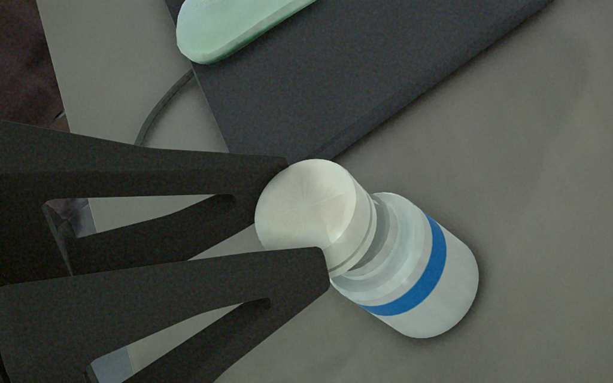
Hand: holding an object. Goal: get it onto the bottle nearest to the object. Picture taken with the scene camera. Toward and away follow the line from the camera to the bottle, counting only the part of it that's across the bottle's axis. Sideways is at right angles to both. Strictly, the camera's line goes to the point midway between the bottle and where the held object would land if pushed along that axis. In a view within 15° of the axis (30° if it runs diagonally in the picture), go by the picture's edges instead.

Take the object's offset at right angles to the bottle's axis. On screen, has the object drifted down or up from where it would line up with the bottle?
Down
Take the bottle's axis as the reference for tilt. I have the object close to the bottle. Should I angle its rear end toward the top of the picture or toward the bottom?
Bottom
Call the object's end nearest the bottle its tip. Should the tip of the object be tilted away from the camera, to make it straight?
No
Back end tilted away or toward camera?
toward
